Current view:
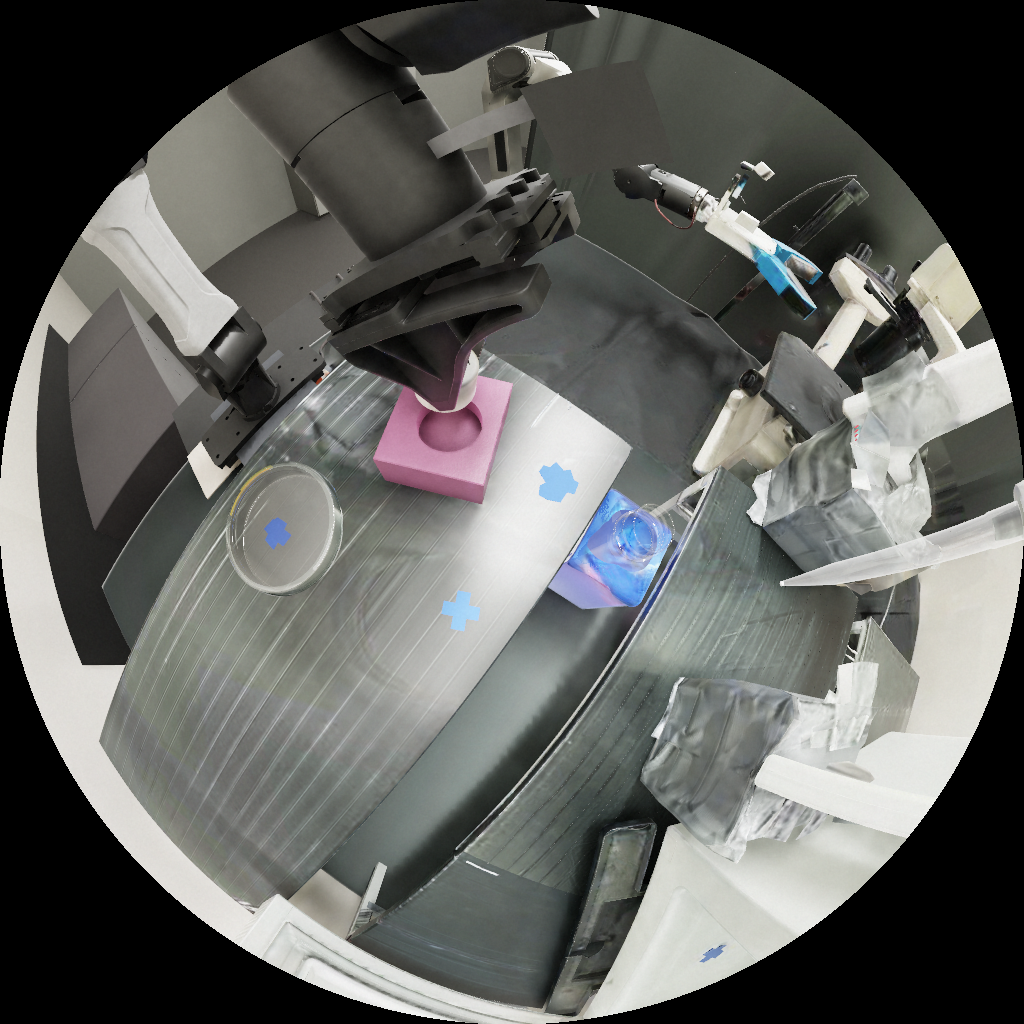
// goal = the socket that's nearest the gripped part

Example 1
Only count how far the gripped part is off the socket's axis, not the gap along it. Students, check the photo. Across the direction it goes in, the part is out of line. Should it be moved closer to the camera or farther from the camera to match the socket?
Closer

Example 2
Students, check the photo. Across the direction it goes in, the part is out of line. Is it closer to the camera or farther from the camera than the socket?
Farther

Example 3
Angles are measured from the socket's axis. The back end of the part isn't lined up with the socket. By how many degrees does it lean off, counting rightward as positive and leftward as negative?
+6.1°

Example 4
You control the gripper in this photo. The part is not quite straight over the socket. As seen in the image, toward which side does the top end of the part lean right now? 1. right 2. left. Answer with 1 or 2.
1
